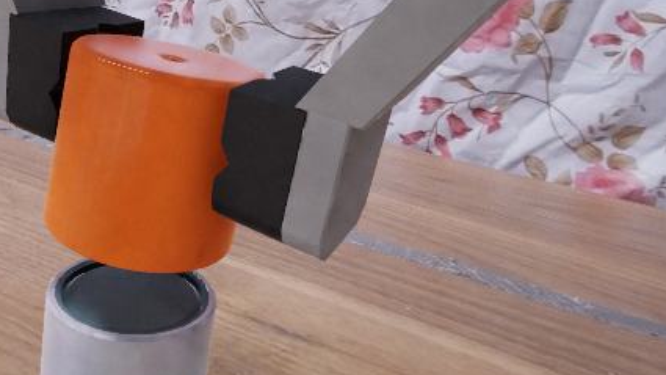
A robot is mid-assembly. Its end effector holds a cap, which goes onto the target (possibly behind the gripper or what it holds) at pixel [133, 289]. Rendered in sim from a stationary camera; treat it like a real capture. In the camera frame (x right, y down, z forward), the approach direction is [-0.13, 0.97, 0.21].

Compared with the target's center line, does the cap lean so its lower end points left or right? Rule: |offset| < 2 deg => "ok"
Left

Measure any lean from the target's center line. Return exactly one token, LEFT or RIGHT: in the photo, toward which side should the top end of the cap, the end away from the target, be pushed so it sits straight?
LEFT

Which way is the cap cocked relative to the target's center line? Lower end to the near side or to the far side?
Far side

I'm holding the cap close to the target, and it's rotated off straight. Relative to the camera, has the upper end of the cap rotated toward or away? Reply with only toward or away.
toward

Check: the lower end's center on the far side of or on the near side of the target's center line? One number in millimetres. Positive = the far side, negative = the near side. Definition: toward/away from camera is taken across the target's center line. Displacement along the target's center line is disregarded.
0
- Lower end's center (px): [140, 223]
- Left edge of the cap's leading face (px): [44, 208]
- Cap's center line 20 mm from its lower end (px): [167, 87]
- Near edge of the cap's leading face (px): [134, 271]
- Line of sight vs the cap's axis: 65 deg
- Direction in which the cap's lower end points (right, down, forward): [-0.22, 0.95, 0.22]
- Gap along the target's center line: 10 mm
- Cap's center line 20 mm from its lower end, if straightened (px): [154, 84]
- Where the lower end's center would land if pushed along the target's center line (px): [133, 290]
